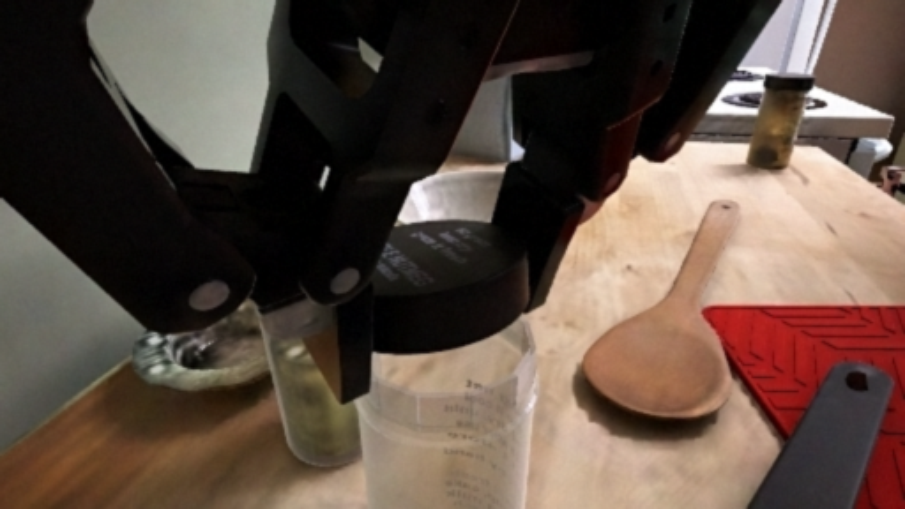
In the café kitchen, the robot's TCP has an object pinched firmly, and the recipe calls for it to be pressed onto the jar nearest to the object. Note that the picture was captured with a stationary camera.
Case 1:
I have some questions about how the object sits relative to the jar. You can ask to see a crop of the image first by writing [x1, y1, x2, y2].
[280, 140, 610, 470]
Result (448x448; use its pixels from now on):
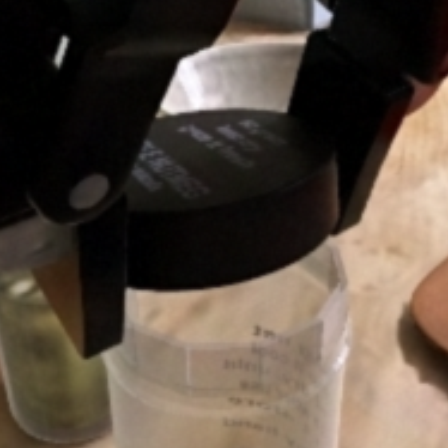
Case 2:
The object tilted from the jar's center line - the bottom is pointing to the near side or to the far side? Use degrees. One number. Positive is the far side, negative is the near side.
-5
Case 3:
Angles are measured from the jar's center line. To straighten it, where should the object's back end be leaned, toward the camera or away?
It should be leaned toward the camera.
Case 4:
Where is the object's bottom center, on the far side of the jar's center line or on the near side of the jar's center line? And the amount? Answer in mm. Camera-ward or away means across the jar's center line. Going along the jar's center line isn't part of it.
far side, 7.4 mm
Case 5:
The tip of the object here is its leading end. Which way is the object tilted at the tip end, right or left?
Right
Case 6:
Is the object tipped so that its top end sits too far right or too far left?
left
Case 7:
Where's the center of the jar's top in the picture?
[224, 265]
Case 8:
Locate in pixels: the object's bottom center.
[202, 217]
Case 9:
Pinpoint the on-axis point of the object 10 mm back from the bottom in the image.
[195, 168]
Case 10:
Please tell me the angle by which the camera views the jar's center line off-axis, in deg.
55 degrees
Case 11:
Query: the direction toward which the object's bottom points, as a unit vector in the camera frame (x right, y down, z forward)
[0.11, 0.93, 0.36]
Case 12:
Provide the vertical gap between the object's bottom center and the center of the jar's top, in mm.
5.7 mm
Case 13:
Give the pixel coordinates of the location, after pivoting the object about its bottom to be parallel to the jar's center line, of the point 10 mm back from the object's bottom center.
[199, 170]
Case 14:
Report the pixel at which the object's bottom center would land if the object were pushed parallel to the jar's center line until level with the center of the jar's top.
[203, 243]
